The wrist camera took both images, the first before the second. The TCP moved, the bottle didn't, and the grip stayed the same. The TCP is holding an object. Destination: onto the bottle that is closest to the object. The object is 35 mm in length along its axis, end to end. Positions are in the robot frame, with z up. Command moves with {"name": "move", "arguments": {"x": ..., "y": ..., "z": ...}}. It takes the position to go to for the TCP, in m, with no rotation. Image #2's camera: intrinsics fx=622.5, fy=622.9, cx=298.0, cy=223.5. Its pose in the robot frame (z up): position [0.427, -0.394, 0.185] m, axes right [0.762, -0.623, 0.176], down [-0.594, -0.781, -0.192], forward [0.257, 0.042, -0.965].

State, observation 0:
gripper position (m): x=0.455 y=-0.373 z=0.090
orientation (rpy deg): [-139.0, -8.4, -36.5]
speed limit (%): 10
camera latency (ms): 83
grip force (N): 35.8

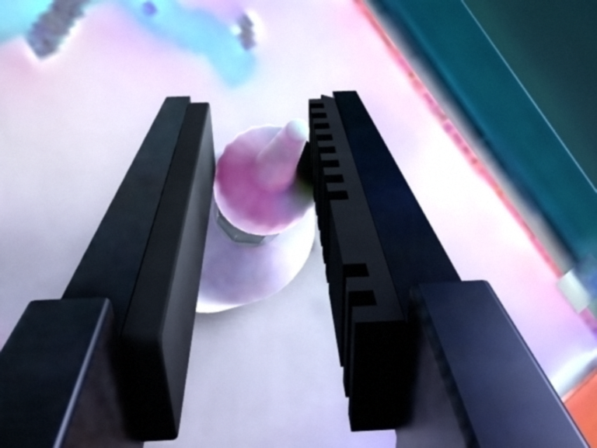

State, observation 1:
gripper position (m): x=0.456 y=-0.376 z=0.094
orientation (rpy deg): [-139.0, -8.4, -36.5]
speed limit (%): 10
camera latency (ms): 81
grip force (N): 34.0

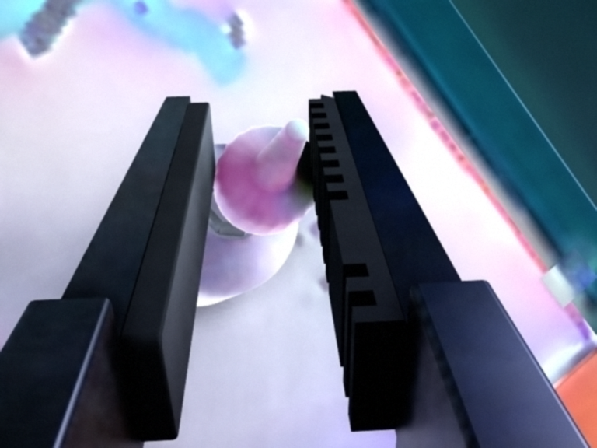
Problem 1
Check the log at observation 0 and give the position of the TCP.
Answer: x=0.455 y=-0.373 z=0.090
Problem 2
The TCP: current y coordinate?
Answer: -0.376
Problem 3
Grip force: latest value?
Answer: 34.0 N
